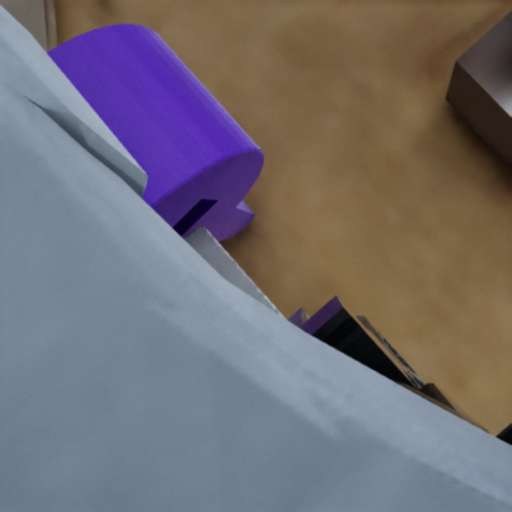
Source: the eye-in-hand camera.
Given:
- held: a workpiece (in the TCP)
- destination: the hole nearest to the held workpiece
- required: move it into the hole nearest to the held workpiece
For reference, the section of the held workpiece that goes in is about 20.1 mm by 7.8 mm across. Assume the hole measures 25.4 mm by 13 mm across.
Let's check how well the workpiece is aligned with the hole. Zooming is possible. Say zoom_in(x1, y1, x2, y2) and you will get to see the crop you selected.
zoom_in(80, 170, 240, 330)
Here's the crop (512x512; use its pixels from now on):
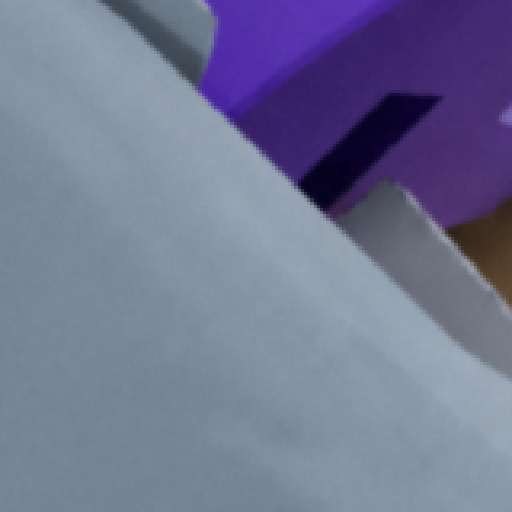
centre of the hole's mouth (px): [308, 201]
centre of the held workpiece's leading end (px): [302, 259]
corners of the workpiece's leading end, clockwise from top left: [195, 335], [382, 169], [403, 186], [226, 344]
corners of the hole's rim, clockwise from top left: [166, 310], [389, 92], [444, 96], [237, 297]
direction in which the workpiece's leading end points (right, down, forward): [-0.65, -0.74, 0.18]
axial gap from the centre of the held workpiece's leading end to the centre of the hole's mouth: 2.8 mm
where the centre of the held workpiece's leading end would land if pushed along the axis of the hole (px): [280, 234]
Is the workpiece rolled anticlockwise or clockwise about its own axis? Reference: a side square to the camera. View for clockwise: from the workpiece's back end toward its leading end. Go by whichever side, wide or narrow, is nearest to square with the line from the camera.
anticlockwise
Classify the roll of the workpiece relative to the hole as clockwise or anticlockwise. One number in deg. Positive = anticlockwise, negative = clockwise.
-13
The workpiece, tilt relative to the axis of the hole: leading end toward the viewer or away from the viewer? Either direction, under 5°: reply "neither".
neither
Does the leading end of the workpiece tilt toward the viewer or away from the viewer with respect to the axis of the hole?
away
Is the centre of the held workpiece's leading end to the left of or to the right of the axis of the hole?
left
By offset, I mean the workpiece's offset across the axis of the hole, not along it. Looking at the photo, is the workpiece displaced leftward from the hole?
Yes
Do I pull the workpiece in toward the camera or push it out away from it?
Pull it in toward the camera, 2.6 mm.
